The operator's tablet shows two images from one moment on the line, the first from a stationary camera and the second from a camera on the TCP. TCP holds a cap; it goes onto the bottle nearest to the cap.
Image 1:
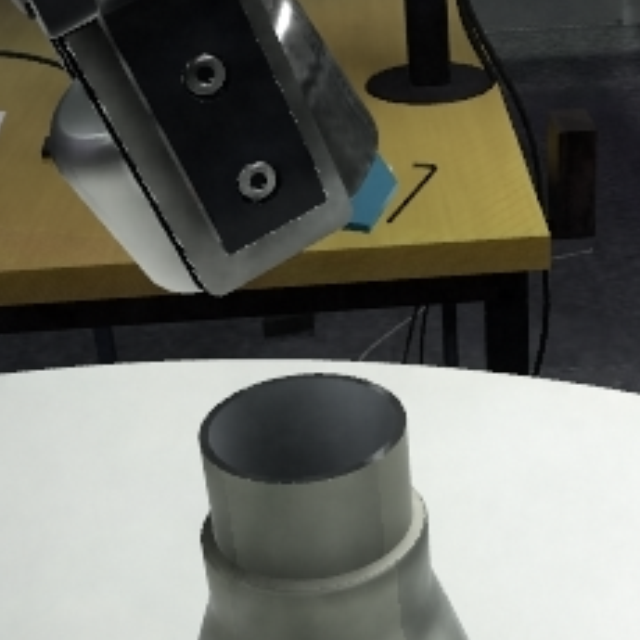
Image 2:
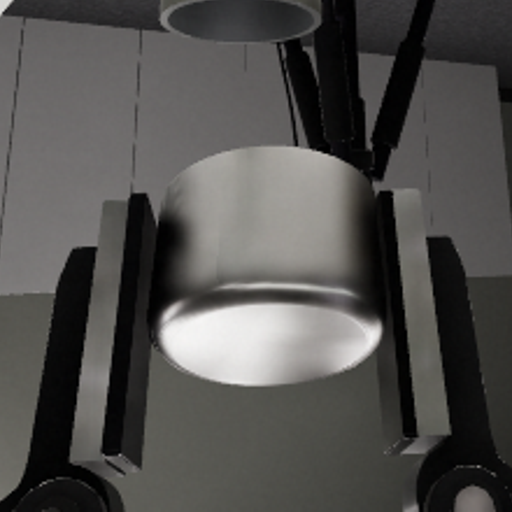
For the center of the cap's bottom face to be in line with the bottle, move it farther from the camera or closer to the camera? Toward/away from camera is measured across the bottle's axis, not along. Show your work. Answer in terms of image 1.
Image 1: leading end at (265, 201), bottle at (303, 424)
Image 2: leading end at (270, 202), bottle at (241, 22)
Let g be the gap along the axis, d the offset away from image 1's camera, and s the offset to the right in image 1
s ≈ -1.9 mm
In image 1 it looks 32.6 mm out along the axis: 0.85 g + 0.53 d = 32.6
In image 2 it looks 5.6 mm across the axis (right is positive): 0.97 d - 0.24 s = 5.6
Solving: g = 35.0 mm, d = 5.3 mm
Answer: closer

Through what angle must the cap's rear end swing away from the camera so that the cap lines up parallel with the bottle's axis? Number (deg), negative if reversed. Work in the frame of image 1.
8

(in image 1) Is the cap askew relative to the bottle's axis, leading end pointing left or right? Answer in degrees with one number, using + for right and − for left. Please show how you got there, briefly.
Leading end at (265, 201)
10 mm back along its center line: (226, 149)
If it were straight, that would be at (257, 135)
The difference has a component of 32.0 px left
At about 7.2 px/mm, that's 32.0 / 7.2 = 4.4 mm
Its rear end leans asin(4.4 / 10) = 26° that way, so its leading end points right
Answer: 26

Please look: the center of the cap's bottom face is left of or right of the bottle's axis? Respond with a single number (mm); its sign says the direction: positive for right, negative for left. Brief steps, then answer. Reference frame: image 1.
Leading end at (265, 201), bottle at (303, 424)
Gap along the axis ≈ 35.1 mm
Pushed straight on, it lands at (289, 408)
Its miss has a component of 12.0 px left
Scale that way ≈ 6.46 px/mm
Offset = 12.0 / 6.46 = 1.9 mm
Answer: -1.9

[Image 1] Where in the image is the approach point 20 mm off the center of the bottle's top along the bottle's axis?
(290, 309)

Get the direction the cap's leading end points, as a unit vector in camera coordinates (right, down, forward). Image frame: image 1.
[0.45, 0.66, 0.61]

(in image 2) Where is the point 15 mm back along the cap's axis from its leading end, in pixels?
(270, 280)

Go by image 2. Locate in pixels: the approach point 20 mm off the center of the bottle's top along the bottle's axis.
(240, 122)

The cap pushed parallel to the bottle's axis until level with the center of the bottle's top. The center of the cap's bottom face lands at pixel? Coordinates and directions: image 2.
(270, 21)
